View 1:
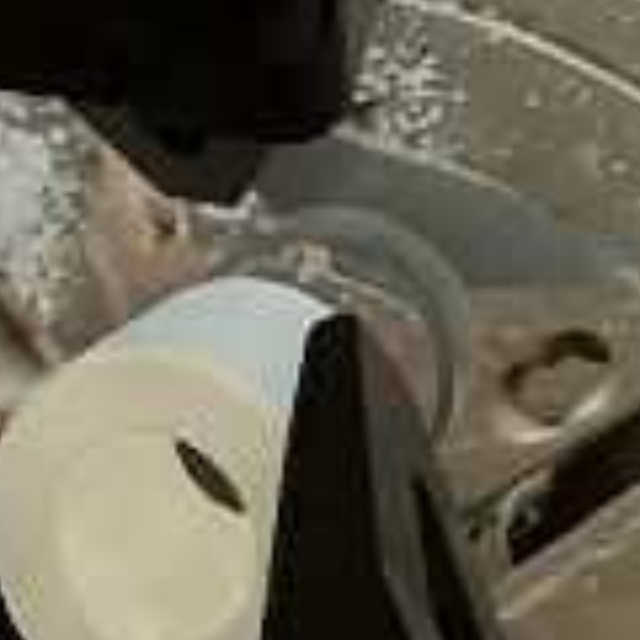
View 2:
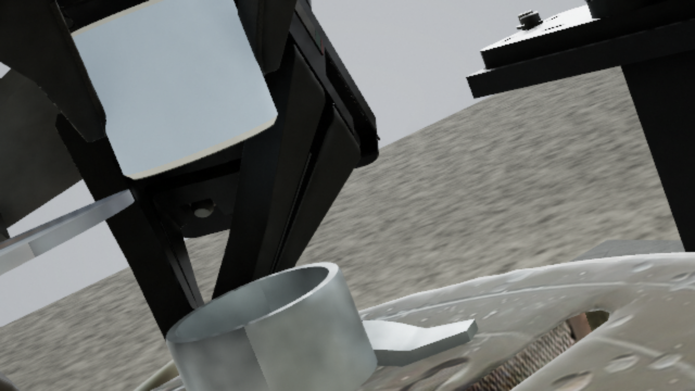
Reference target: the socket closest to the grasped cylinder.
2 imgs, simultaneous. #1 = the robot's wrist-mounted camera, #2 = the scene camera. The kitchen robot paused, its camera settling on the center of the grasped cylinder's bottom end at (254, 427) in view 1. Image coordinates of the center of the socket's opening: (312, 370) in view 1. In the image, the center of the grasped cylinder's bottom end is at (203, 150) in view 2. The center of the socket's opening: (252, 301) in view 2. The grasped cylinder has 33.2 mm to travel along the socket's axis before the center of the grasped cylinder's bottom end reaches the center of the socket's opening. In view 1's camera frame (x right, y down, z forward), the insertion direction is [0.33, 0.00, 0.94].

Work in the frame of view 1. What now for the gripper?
Move the grasped cylinder 1.9 mm left and 2.9 mm down in the image. Then slide it straight in.
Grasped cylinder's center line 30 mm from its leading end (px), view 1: (158, 532)
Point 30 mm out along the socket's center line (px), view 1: (246, 442)
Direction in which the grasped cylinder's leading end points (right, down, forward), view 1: [0.32, 0.00, 0.95]
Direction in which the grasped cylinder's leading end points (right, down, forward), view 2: [0.36, 0.92, 0.16]
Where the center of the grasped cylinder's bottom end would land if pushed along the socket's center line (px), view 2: (262, 294)
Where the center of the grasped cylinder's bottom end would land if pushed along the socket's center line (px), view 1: (325, 350)
